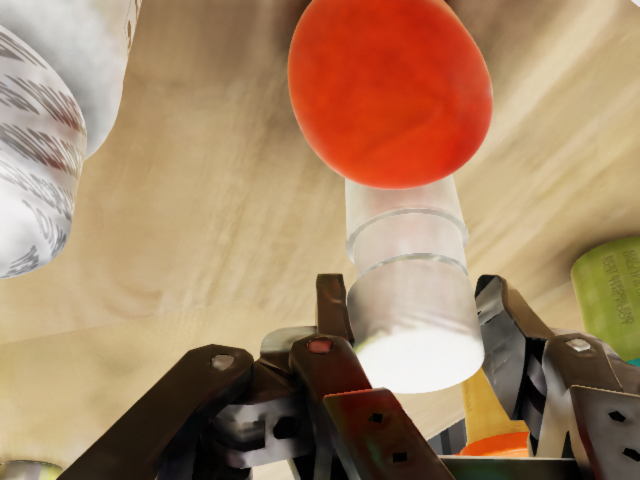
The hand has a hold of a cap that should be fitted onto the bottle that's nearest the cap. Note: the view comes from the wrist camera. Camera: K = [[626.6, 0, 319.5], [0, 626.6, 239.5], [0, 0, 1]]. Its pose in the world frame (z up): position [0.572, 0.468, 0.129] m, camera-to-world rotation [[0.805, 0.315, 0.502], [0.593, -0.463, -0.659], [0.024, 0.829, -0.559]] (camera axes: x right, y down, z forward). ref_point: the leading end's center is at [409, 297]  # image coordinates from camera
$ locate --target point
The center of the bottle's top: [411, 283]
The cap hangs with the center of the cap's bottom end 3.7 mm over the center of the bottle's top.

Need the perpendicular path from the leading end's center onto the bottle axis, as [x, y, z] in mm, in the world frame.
[0.4, 1.1, 0.0]

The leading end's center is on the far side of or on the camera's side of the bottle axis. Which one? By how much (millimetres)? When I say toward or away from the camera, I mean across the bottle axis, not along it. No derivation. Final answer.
0 mm

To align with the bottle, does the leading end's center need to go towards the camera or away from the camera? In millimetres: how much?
0 mm

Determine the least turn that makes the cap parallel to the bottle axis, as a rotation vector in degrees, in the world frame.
[4, 3, 0]

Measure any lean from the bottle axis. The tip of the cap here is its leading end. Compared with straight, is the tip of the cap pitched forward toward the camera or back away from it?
The tip is pitched back away from the camera.

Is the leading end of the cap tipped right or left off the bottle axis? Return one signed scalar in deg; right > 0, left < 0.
-0.7

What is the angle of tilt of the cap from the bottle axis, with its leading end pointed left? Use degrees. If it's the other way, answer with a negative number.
0.7

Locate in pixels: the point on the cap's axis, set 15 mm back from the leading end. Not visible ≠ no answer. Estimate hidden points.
[415, 348]

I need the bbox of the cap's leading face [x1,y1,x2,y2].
[346, 259, 472, 330]

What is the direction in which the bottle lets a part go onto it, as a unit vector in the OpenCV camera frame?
[-0.02, -0.83, 0.56]

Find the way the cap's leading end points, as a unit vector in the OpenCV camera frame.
[-0.02, -0.77, 0.63]

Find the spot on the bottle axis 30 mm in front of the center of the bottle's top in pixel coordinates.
[425, 393]

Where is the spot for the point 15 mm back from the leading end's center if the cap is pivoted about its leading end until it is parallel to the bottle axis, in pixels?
[415, 350]

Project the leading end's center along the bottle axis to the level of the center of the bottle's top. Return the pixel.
[407, 285]

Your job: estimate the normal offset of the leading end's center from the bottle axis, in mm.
1
